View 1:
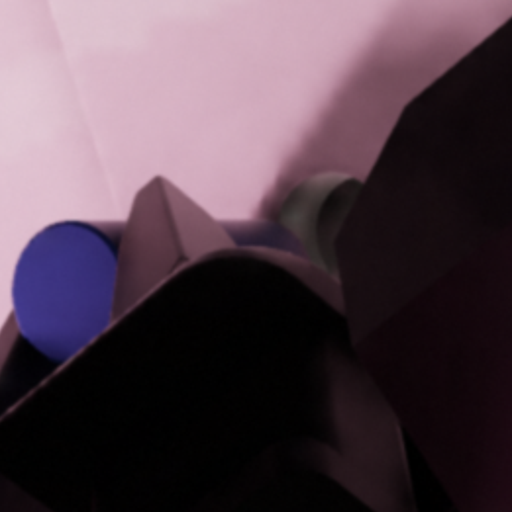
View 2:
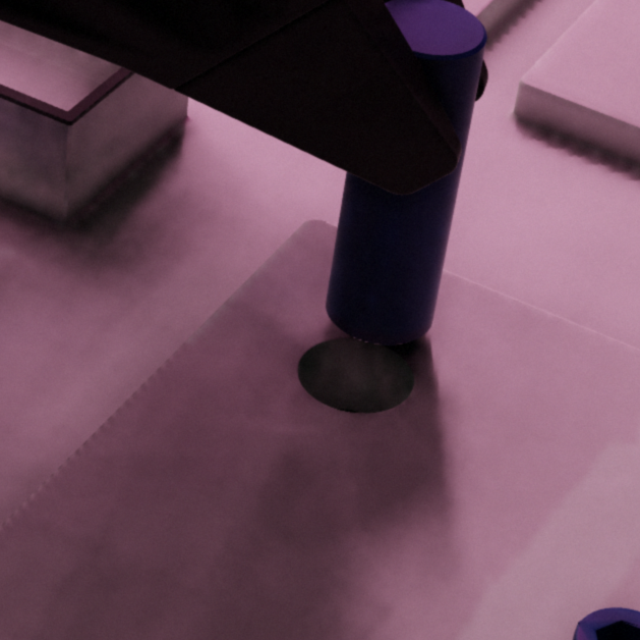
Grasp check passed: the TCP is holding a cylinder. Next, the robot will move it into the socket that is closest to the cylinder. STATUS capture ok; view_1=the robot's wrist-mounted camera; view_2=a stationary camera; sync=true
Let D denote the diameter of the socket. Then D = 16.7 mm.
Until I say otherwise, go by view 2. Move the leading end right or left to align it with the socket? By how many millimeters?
left, 2.0 mm
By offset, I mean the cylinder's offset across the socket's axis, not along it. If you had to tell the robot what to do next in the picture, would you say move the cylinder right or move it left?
I'd say move it left.
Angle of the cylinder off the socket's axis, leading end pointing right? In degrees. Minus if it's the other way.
-1
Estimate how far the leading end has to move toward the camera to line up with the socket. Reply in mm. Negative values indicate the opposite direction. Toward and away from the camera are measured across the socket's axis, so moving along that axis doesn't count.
+10.6
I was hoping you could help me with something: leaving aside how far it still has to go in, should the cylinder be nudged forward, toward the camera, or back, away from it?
forward
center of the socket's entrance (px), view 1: [331, 234]
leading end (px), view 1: [262, 278]
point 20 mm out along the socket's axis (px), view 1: [270, 237]
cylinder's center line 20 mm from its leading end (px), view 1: [191, 283]
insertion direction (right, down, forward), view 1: [0.47, 0.18, 0.86]
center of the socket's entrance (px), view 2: [355, 374]
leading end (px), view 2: [379, 313]
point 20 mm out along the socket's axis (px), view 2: [372, 264]
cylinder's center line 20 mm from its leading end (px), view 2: [399, 202]
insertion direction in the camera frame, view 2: [-0.13, 0.76, 0.63]
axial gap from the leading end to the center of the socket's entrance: 3.6 mm
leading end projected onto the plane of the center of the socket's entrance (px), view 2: [376, 332]
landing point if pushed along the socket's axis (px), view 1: [273, 277]
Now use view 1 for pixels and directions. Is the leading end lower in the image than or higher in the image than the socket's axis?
lower
